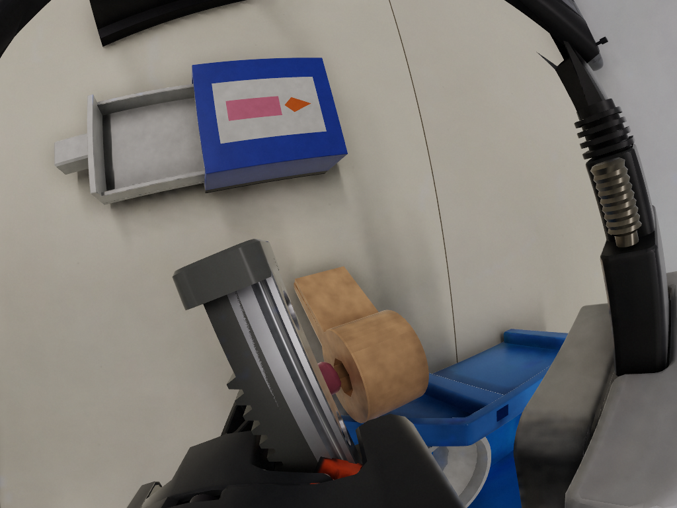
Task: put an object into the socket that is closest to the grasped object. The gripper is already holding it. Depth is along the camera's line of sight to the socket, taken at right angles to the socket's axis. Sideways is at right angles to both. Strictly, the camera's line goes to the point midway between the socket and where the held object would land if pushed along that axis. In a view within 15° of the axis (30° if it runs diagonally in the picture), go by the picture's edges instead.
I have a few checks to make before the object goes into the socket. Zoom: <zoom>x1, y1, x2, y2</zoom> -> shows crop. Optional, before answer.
<zoom>290, 320, 390, 420</zoom>
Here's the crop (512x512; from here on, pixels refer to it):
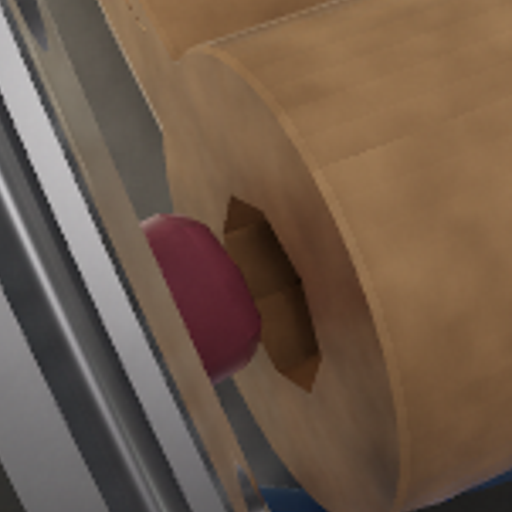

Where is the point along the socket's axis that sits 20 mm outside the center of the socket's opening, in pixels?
(31, 379)

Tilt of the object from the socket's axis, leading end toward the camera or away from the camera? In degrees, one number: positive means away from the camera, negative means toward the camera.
0.2

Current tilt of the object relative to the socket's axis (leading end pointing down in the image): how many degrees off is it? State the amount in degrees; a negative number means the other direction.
-9.0

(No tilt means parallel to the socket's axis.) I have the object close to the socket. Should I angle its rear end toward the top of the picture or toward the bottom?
Top

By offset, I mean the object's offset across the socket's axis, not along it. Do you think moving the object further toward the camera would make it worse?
No

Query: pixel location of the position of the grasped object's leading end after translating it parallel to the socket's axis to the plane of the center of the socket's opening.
(252, 267)

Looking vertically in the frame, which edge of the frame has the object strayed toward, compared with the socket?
The top edge

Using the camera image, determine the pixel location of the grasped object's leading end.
(221, 279)

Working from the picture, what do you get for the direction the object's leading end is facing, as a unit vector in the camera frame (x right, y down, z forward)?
[0.83, -0.35, 0.44]
